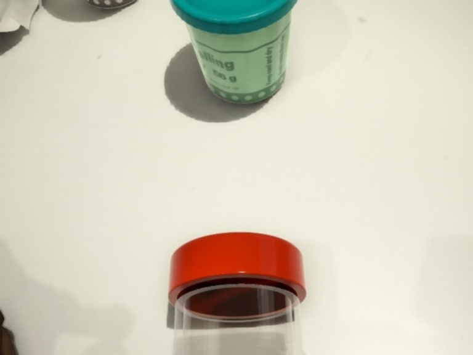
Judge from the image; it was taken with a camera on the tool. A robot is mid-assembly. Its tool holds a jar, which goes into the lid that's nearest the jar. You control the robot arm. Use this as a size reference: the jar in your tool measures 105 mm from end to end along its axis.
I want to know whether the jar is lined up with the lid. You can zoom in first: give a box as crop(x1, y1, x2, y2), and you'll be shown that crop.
crop(140, 125, 370, 355)
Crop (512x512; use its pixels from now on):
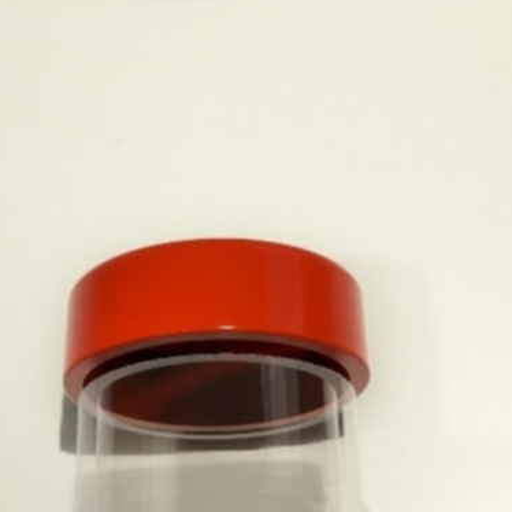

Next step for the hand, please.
Shift the jar 6 mm away from the viewer. Then guide it straight in.

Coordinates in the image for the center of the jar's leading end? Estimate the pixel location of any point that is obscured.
x=216, y=399

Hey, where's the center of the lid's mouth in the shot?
x=216, y=385

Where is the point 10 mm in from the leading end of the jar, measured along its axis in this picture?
x=218, y=472

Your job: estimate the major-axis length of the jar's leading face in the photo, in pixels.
275 px

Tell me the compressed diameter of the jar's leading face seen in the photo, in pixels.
83 px

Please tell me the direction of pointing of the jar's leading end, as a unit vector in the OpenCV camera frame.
[-0.02, -0.87, 0.50]

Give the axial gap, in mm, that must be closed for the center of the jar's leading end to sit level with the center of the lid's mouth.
4 mm

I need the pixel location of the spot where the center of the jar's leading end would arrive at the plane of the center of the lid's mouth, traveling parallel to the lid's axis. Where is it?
x=216, y=371

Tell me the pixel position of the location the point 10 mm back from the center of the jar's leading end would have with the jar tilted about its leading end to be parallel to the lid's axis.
x=218, y=472
